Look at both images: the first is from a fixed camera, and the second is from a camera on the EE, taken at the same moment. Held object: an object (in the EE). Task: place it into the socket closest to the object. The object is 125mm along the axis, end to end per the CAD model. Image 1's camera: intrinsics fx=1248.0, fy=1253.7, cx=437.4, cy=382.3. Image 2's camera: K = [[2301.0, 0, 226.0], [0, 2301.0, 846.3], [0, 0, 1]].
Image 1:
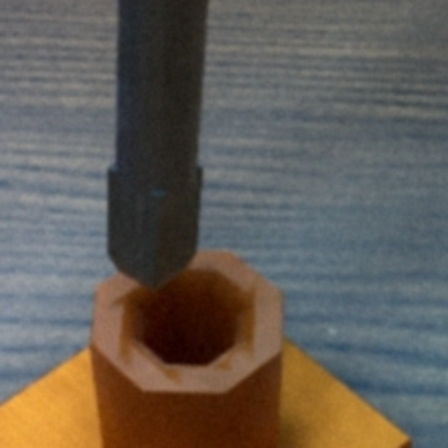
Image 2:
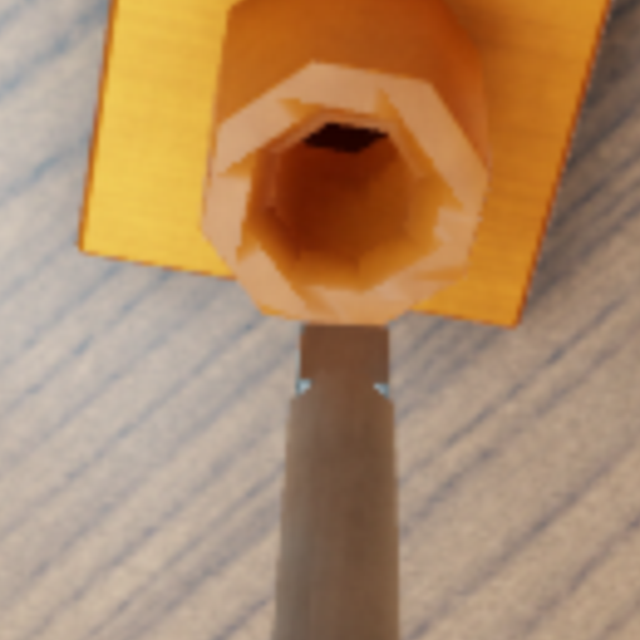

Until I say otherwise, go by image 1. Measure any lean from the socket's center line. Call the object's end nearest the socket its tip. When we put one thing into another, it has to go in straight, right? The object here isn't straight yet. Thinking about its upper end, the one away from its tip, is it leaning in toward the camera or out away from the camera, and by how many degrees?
Out away from the camera, 6 degrees.
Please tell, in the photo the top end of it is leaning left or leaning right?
right
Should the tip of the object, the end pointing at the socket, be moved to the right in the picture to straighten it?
Yes
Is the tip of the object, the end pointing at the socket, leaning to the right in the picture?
No
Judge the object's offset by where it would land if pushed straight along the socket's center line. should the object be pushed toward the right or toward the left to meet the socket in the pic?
toward the right
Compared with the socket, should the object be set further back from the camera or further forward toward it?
Further back
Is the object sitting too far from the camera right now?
No
